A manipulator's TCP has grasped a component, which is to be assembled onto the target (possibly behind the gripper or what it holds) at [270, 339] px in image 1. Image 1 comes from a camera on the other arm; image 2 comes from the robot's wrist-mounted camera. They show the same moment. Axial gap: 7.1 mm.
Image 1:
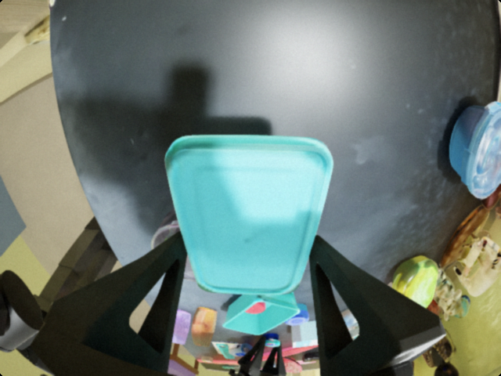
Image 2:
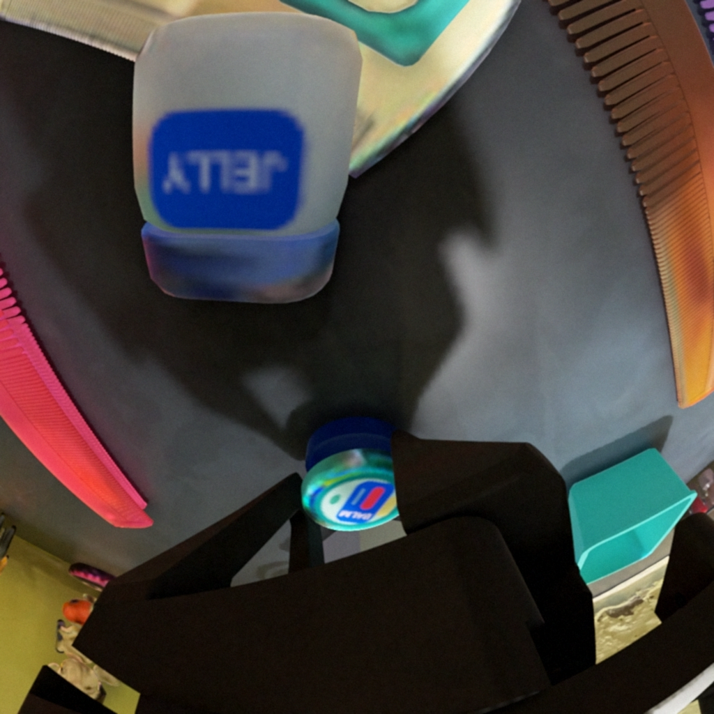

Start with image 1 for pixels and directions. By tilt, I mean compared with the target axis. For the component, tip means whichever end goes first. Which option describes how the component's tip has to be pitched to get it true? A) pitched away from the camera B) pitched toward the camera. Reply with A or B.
B

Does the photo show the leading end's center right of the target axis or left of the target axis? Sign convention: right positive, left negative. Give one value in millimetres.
+1.5

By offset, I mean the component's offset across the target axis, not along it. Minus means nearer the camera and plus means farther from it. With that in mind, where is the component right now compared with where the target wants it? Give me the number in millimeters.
-0.7 mm

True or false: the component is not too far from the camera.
True
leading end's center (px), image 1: (271, 341)
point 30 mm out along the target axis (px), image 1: (270, 352)
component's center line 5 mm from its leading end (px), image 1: (271, 344)
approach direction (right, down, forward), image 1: [0.03, -0.51, 0.86]
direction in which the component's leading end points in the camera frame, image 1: [0.18, -0.47, 0.86]
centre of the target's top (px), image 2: (357, 466)
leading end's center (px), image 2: (357, 486)
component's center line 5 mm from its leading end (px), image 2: (360, 498)
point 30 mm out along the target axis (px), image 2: (361, 549)
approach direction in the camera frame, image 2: [-0.04, -0.61, 0.79]
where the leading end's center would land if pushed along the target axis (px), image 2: (356, 469)
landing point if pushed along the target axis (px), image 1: (271, 338)

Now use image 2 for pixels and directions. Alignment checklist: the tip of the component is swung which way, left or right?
left

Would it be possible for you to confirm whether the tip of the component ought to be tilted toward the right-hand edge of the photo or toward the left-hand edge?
It ought to be tilted toward the right-hand edge.
